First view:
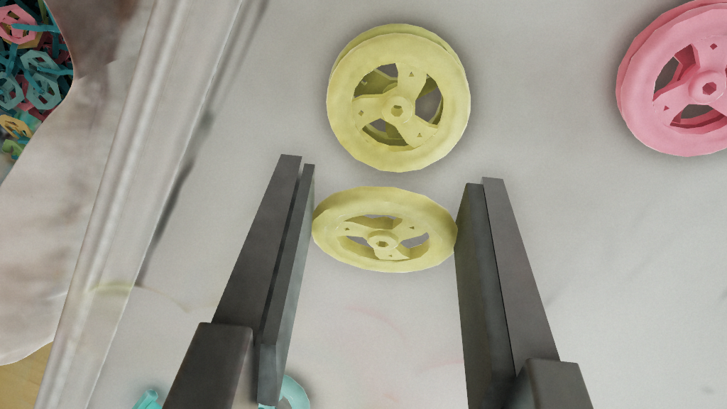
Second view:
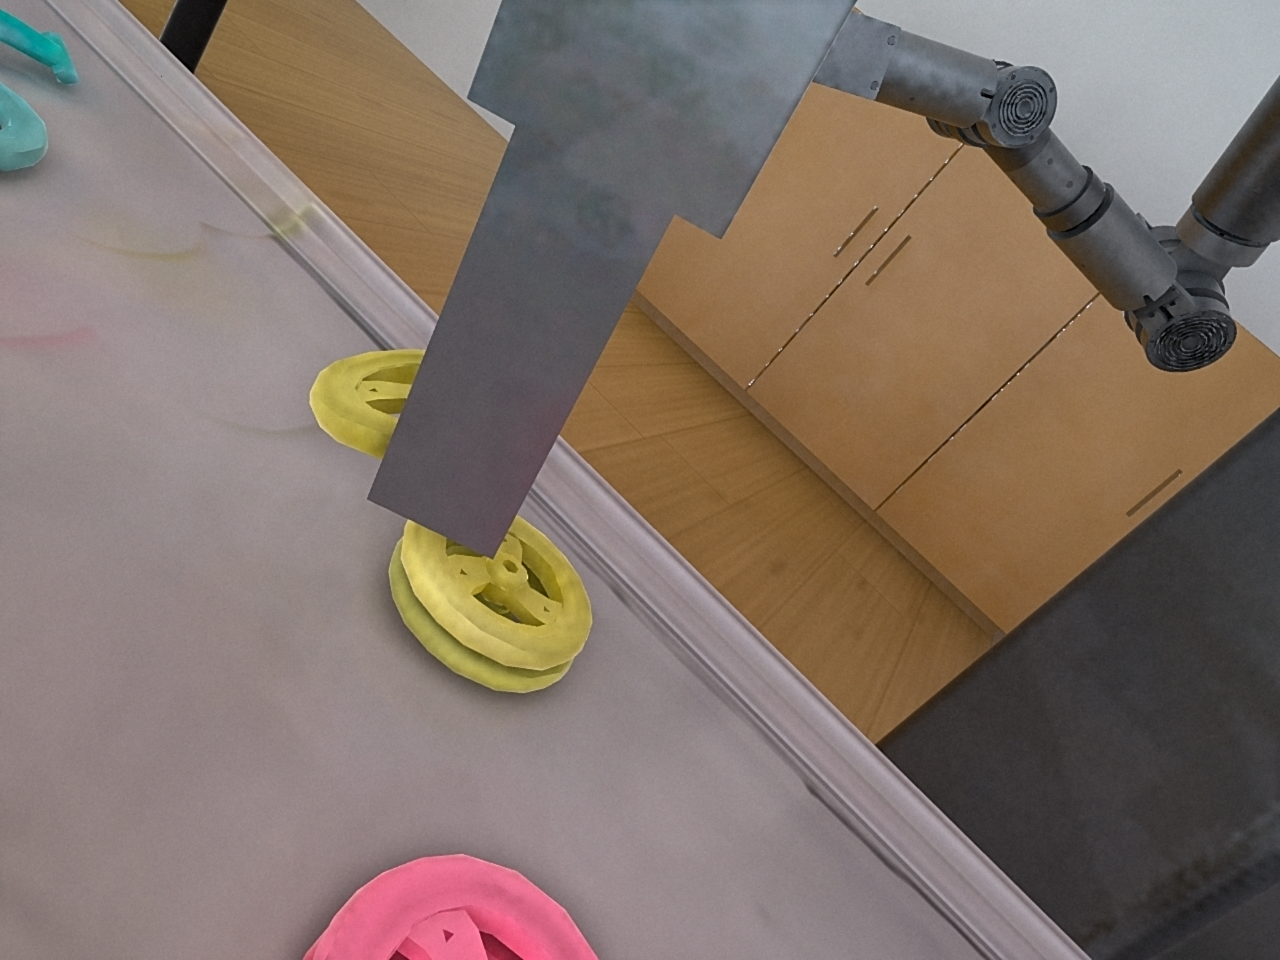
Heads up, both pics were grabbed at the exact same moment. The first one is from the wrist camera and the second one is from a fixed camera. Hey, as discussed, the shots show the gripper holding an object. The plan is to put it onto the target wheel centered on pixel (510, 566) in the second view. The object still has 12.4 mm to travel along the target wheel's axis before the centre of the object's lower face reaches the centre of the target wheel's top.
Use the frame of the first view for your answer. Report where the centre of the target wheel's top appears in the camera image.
(397, 111)
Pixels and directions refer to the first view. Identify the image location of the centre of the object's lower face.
(384, 223)
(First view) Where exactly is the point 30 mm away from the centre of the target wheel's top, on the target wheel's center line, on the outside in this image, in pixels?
(388, 176)
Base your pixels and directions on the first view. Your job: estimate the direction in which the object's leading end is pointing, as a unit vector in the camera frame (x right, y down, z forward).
[0.12, -0.84, 0.53]
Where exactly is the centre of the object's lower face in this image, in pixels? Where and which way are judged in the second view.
(435, 420)
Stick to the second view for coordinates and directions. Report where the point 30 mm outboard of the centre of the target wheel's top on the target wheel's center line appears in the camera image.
(638, 411)
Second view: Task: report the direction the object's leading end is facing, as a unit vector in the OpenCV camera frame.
[-0.18, 0.88, 0.45]
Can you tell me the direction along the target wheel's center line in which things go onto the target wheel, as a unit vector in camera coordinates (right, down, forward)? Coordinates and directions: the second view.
[-0.61, 0.70, 0.38]
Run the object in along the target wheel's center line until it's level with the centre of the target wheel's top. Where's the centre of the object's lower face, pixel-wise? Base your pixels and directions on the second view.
(387, 487)
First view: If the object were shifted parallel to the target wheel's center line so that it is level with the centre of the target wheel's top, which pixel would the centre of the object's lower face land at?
(388, 194)
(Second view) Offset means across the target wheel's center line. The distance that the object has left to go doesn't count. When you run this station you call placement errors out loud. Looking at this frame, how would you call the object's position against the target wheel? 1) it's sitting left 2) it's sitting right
1
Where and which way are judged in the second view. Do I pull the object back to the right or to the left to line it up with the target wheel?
right
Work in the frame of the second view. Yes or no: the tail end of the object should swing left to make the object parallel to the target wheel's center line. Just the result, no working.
No
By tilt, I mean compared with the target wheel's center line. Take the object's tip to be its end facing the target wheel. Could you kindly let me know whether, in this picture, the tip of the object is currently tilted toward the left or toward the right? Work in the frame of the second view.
The tip is tilted toward the right.
